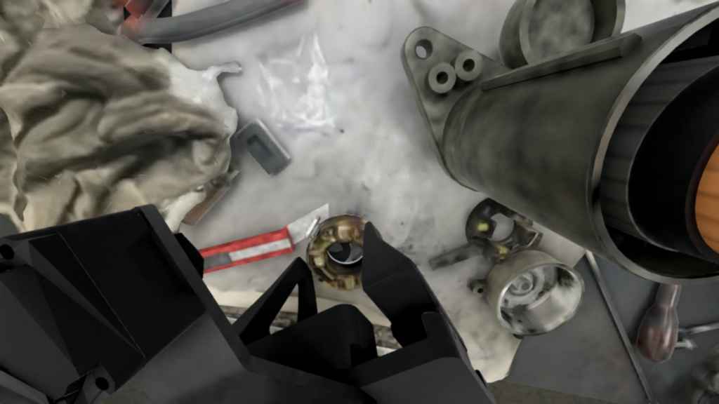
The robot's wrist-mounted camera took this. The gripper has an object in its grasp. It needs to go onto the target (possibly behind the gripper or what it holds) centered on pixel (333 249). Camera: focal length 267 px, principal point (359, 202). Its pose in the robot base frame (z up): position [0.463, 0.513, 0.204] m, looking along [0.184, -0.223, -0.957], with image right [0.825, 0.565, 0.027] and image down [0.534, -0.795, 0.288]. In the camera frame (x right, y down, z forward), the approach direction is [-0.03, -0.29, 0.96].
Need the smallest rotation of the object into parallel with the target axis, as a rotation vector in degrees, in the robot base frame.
[-5, -3, 0]
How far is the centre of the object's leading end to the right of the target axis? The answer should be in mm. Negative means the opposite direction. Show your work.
Leading end at (346, 246), target at (333, 249)
Gap along the axis ≈ 6.4 mm
Pushed straight on, it lands at (346, 242)
Its miss has a component of 12.2 px right
Scale that way ≈ 1.33 px/mm
Offset = 12.2 / 1.33 = 9.2 mm
Answer: 9.2
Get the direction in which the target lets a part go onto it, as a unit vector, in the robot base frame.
[0.00, 0.00, -1.00]
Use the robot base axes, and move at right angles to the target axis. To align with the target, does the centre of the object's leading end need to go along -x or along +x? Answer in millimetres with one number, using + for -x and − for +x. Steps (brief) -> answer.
Move right ≈ -9.2 mm, along [0.88, 0.47, 0.00]
Move to the far side ≈ 6.9 mm, along [0.47, -0.88, 0.00]
x: -9.2 × 0.88 + 6.9 × 0.47 = -4.9 mm
Answer: 4.9
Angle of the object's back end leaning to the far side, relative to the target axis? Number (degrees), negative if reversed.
6
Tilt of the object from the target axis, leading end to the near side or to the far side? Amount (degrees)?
6° to the near side
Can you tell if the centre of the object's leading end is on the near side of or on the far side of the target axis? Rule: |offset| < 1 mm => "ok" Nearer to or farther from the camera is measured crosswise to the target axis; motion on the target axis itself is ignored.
Near side
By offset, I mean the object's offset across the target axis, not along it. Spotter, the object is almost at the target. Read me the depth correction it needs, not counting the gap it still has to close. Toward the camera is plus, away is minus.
-6.9 mm
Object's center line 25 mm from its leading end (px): (345, 267)
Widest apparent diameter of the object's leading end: 72 px
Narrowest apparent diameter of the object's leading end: 61 px
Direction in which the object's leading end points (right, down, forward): [-0.02, -0.39, 0.92]
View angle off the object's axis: 33°
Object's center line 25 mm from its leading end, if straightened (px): (345, 264)
